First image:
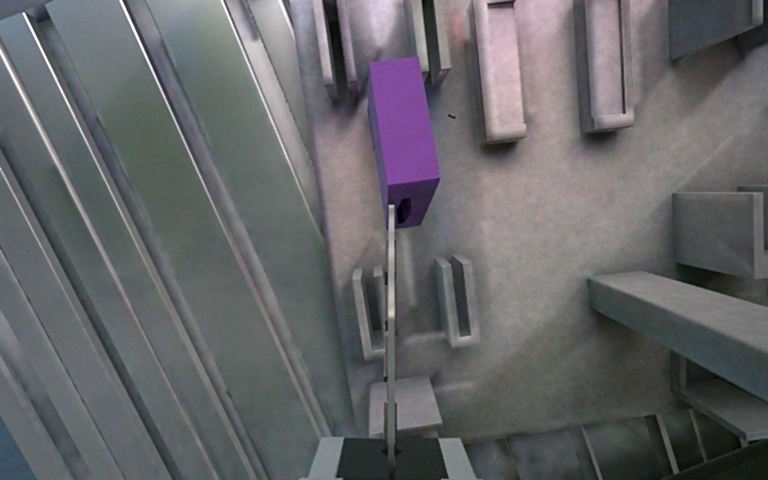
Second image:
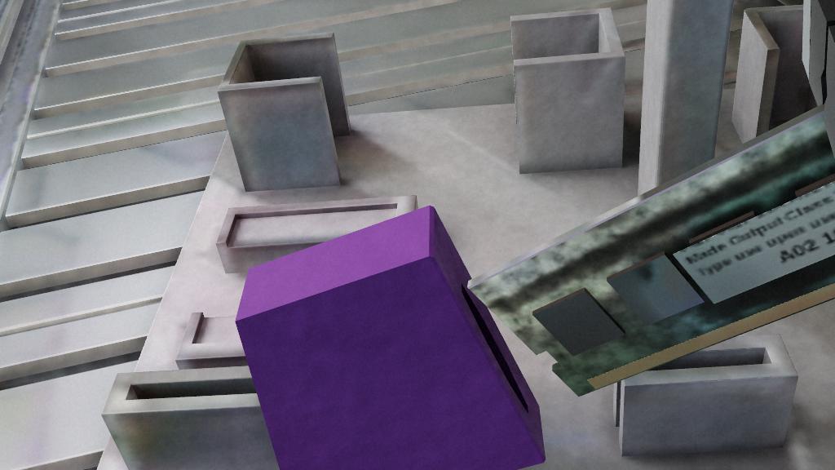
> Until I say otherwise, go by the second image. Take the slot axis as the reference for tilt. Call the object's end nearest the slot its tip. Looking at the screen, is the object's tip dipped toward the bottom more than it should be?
Yes
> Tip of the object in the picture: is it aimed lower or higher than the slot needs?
lower
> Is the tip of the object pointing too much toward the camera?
No
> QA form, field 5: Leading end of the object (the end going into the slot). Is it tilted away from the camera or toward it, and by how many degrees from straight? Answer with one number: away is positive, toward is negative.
18°
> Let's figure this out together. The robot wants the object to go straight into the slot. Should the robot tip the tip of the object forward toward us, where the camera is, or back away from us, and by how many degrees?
Forward toward us, 18 degrees.
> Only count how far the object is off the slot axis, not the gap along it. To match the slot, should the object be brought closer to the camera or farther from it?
Farther
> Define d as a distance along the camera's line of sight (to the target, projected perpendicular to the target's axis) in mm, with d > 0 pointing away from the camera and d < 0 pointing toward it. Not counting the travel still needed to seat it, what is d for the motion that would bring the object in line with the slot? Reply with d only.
8
